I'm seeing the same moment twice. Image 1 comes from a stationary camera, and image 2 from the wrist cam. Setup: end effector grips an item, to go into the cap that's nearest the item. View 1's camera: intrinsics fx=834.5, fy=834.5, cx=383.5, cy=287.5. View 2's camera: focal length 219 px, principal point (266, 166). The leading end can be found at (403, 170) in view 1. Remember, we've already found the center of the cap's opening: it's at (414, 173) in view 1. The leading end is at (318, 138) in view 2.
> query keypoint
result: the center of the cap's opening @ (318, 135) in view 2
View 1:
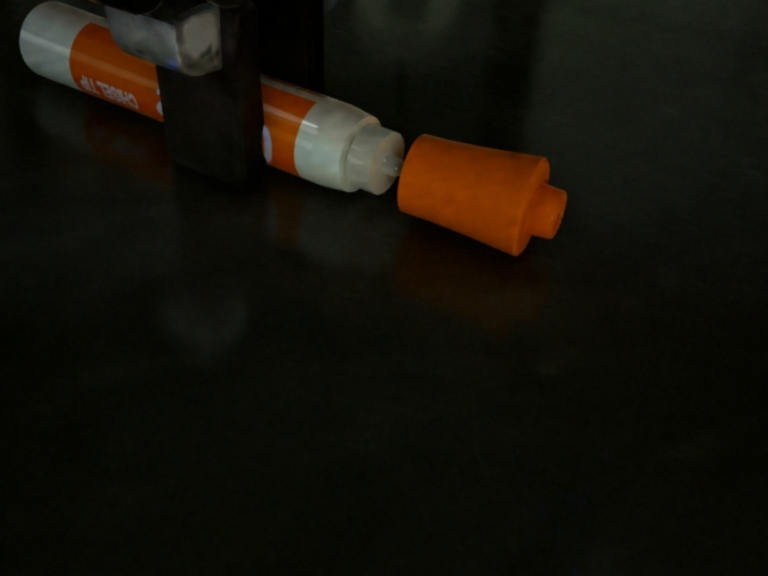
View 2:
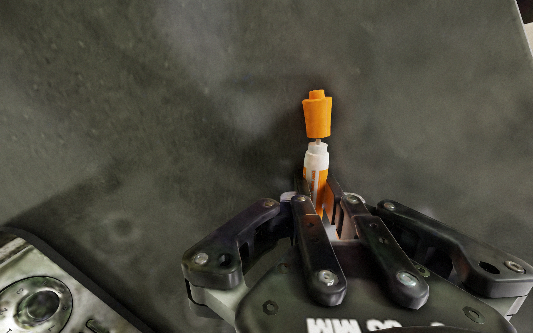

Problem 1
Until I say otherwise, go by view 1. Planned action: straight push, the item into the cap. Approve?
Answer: No. Swing the item's back end 4 deg down in the image and 7 deg toward the camera, pivoting on its leading end. Then slide it straight in.
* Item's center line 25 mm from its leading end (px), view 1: (300, 131)
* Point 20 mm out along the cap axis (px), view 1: (322, 146)
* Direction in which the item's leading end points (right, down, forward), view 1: [0.83, 0.37, -0.41]
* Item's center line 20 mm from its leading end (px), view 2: (315, 166)
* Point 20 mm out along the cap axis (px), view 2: (319, 163)
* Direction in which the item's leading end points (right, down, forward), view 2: [0.01, -0.93, -0.37]
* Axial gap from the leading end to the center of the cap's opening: 2.2 mm
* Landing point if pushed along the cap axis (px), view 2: (318, 135)
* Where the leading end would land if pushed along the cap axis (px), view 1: (414, 173)
